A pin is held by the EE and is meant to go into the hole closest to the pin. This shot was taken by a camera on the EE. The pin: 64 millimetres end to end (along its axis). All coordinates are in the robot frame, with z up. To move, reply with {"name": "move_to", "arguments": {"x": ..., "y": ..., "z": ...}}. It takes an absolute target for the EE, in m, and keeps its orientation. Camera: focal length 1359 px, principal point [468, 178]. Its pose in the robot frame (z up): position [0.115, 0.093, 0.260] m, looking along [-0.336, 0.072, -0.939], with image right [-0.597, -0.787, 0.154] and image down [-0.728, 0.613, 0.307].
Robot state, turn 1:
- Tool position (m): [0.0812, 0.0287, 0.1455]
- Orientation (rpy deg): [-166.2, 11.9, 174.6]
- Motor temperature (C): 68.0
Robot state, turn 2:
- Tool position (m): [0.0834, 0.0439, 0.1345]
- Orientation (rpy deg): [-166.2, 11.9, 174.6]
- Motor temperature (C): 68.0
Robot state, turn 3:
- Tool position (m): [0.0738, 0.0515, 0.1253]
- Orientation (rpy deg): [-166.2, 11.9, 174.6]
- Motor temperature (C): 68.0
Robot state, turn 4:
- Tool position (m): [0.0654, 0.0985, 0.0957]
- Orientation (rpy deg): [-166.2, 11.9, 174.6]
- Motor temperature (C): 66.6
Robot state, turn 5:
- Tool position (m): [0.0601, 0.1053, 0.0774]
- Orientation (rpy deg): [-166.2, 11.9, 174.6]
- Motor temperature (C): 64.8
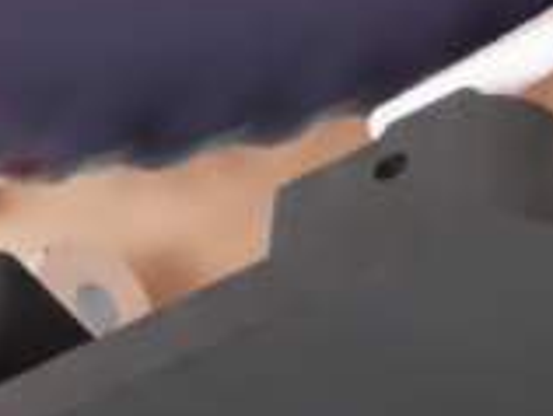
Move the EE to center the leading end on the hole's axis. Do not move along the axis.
{"name": "move_to", "arguments": {"x": 0.0591, "y": 0.1042, "z": 0.0748}}
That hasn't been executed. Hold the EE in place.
{"name": "move_to", "arguments": {"x": 0.0601, "y": 0.1053, "z": 0.0774}}
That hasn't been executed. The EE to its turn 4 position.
{"name": "move_to", "arguments": {"x": 0.0654, "y": 0.0985, "z": 0.0957}}
